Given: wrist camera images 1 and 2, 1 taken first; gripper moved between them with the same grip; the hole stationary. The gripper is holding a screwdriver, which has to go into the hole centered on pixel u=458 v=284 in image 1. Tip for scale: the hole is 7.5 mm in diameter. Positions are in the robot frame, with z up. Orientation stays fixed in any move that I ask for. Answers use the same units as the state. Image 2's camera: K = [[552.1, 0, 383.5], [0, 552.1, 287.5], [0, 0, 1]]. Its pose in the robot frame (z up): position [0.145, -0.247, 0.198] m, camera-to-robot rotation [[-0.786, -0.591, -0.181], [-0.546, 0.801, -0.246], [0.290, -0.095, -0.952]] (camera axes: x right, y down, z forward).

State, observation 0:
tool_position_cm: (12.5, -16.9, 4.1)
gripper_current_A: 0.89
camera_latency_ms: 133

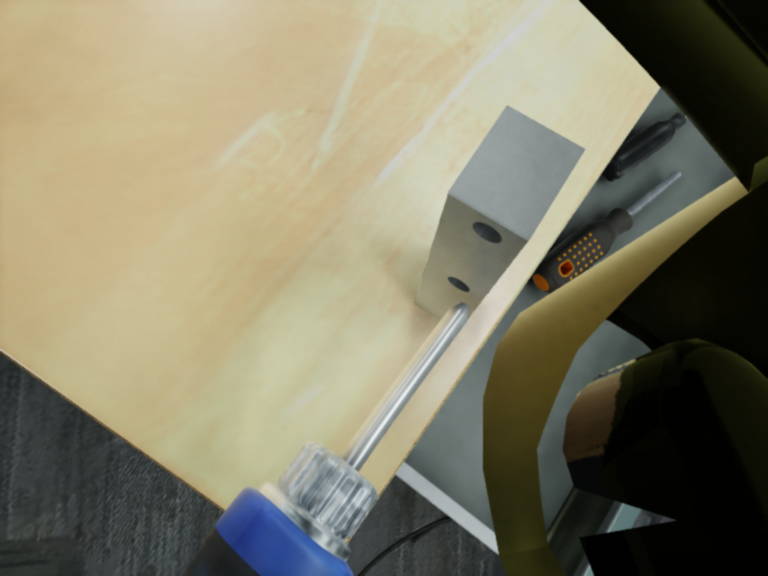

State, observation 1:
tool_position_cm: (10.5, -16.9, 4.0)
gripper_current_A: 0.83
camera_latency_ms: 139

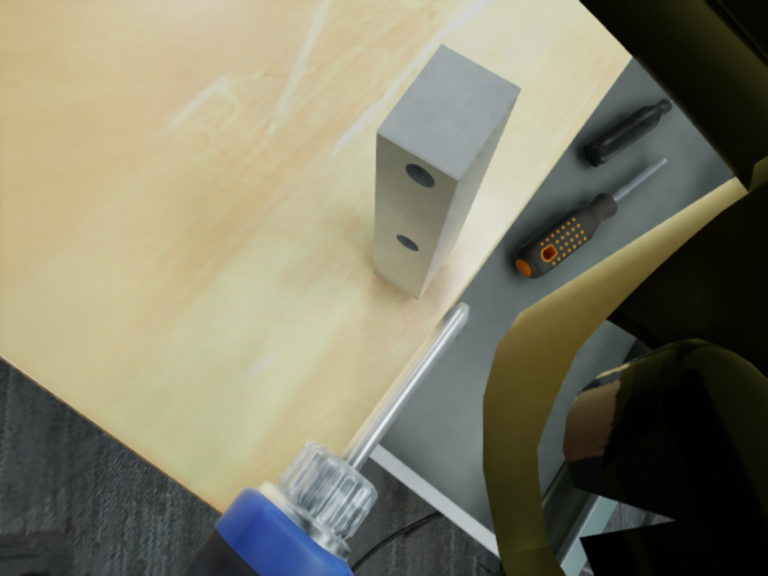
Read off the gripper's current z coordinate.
4.0 cm

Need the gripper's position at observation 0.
(12.5, -16.9, 4.1)

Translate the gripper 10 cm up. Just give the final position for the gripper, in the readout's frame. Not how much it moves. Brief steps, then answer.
Now at (10.5, -16.9, 4.0)
Move by (0.0, 0.0, 10.0)
x: 10.5 + 0.0 = 10.5
y: -16.9 + 0.0 = -16.9
z: 4.0 + 10.0 = 14.0
=> (10.5, -16.9, 14.0)
